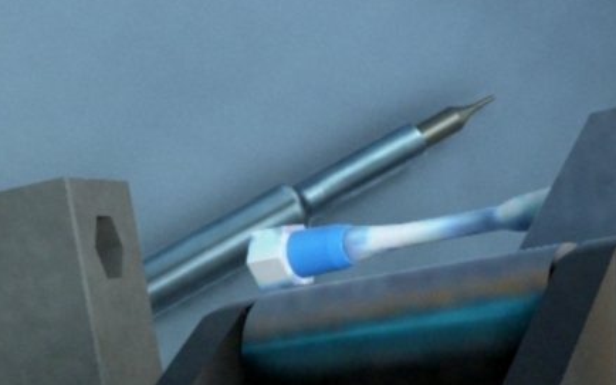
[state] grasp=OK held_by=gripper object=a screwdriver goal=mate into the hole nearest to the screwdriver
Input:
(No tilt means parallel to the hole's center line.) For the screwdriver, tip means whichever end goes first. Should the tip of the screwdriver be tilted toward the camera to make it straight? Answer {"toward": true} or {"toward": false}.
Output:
{"toward": true}
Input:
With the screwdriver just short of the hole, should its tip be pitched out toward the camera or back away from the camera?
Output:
Out toward the camera
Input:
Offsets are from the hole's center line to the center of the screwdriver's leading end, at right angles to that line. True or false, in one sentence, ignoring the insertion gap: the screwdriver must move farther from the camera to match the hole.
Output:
False, it must not move farther from the camera.
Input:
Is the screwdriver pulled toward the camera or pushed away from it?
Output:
pushed
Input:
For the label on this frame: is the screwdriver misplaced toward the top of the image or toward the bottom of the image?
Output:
Bottom
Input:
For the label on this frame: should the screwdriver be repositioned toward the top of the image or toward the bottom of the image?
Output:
Top
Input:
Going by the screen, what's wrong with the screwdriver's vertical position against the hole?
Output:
It's low
